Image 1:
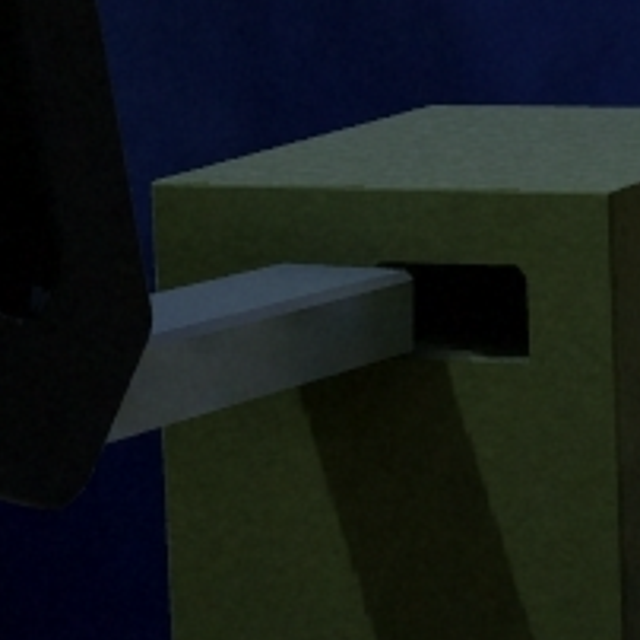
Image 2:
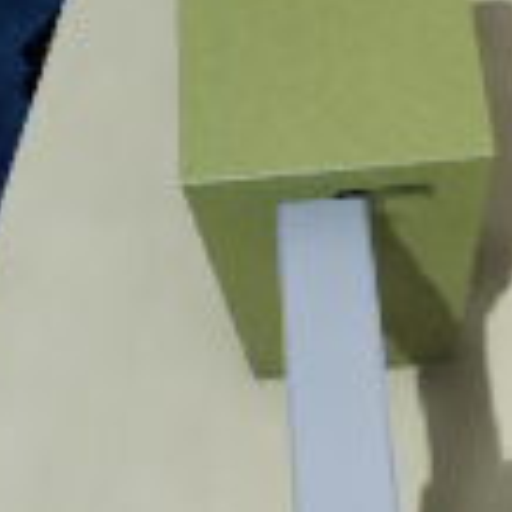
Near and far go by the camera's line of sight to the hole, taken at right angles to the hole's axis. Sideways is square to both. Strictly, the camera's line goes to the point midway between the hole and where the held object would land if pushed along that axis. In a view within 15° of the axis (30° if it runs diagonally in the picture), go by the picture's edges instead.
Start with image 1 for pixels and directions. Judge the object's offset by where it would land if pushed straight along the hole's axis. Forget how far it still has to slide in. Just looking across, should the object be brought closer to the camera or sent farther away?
closer
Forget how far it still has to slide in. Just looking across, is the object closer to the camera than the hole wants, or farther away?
farther away
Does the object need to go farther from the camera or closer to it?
Closer to the camera, by 7.6 mm.
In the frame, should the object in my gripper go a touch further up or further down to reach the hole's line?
down
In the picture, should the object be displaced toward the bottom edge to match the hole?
Yes
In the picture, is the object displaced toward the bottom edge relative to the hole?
No
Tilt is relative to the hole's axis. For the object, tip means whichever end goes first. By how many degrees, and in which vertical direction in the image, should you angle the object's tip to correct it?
3° up
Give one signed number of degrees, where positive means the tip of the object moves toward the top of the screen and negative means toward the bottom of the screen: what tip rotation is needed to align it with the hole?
3
